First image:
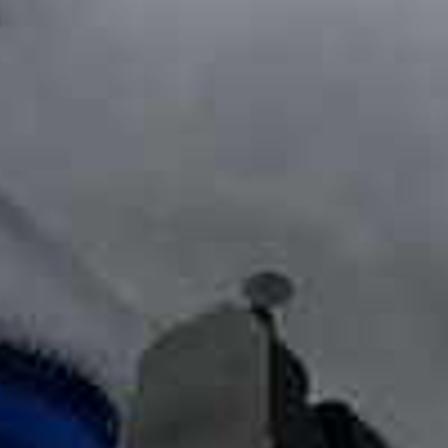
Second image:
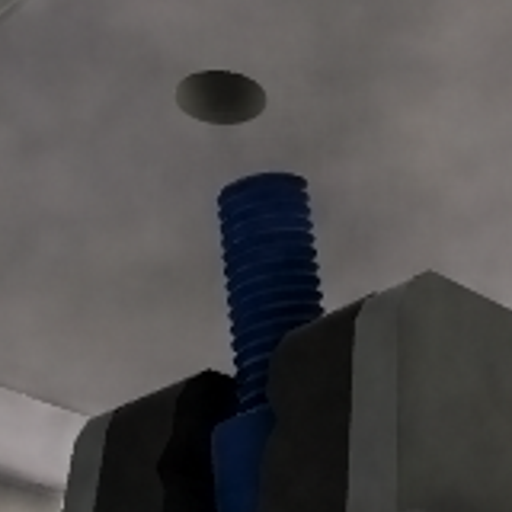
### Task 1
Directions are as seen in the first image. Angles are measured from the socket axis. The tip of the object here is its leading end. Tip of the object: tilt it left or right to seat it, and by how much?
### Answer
Right by 12°
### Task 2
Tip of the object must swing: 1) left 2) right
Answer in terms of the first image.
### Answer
2
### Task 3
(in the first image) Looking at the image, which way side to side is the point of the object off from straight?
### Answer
Left
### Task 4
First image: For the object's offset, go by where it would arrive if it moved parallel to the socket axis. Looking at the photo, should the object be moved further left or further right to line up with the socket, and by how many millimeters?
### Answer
Further right, 3 mm
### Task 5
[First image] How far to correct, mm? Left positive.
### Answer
-3 mm
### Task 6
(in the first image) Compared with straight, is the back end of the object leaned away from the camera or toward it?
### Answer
Toward the camera
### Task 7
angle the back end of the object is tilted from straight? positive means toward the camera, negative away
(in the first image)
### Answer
+8°
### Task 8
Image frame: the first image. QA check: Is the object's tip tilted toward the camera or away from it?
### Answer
The tip is tilted 8° away from the camera.
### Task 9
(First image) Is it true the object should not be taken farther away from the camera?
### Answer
No
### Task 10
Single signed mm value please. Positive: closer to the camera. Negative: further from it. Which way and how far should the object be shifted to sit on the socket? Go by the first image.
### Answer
-6
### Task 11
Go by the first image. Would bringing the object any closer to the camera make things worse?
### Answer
Yes
